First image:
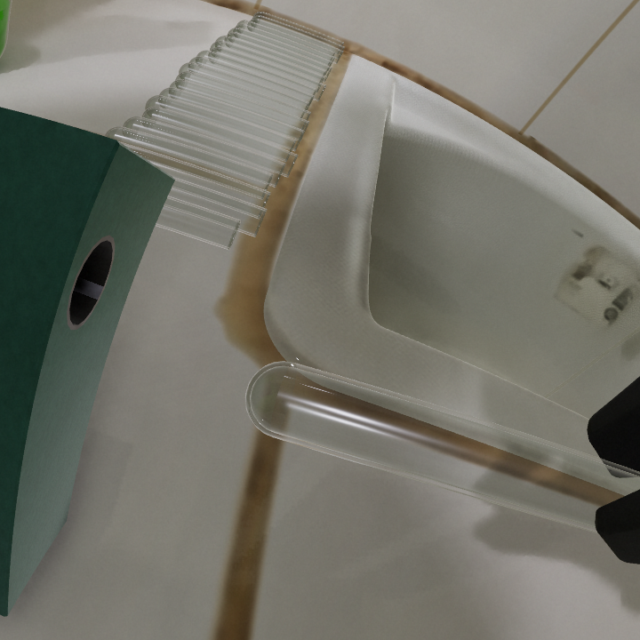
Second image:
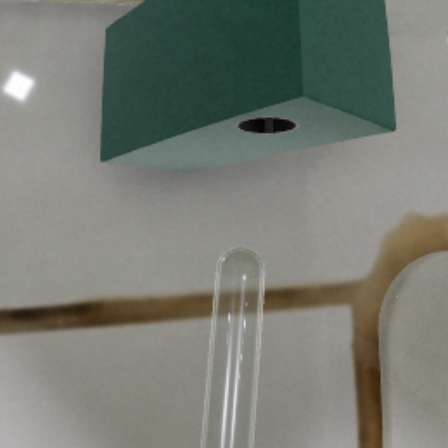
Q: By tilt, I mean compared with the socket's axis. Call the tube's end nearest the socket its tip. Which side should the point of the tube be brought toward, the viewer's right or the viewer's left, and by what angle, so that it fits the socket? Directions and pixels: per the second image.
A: The viewer's left, 4.0°
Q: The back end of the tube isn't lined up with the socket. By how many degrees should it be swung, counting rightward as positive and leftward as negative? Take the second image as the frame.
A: +4.0°
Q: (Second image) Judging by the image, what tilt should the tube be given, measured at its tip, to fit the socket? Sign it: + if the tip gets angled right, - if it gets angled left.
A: -4.0°
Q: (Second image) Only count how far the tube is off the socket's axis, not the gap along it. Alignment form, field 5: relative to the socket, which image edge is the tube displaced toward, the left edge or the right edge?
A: Left edge
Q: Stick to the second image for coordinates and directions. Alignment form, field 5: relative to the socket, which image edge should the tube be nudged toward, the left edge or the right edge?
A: Right edge
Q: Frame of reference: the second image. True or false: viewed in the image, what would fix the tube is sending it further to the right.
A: True
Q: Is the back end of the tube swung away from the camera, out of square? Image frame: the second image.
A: No
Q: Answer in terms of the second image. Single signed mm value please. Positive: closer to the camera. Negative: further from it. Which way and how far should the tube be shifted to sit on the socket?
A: 2
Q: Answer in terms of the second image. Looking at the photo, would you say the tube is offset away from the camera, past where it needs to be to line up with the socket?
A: Yes
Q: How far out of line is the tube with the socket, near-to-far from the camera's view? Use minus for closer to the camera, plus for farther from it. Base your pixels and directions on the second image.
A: +2 mm
